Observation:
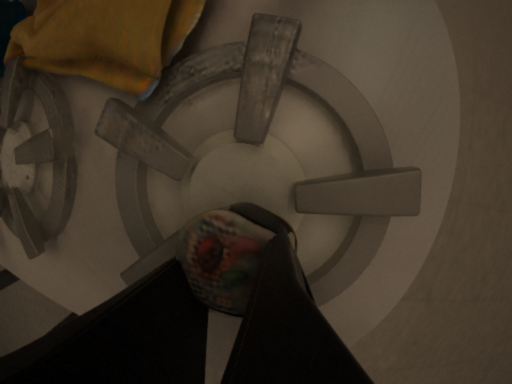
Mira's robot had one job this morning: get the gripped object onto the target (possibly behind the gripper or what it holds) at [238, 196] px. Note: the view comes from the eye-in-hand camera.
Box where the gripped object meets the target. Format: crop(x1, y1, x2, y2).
crop(140, 94, 430, 384)
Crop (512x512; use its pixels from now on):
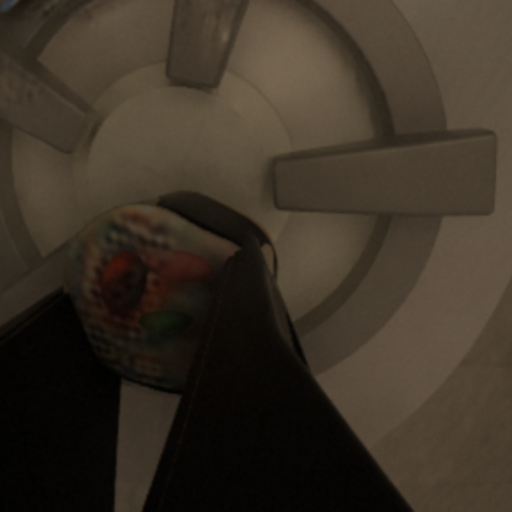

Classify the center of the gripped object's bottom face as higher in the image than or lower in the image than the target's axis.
lower

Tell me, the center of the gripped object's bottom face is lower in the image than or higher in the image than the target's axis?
lower

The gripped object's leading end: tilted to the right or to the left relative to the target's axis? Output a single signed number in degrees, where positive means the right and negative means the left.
1

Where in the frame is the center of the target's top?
(174, 181)

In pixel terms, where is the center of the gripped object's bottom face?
(198, 269)

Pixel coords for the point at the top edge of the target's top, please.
(173, 85)

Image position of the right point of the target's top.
(270, 184)

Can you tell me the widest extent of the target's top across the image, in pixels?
187 px

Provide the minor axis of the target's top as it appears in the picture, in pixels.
178 px

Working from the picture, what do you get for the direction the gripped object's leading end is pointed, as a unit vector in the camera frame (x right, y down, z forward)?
[0.16, -0.19, 0.97]

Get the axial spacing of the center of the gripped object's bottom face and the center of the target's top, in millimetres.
15.5 mm

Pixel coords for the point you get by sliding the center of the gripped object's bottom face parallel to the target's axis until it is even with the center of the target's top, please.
(209, 243)
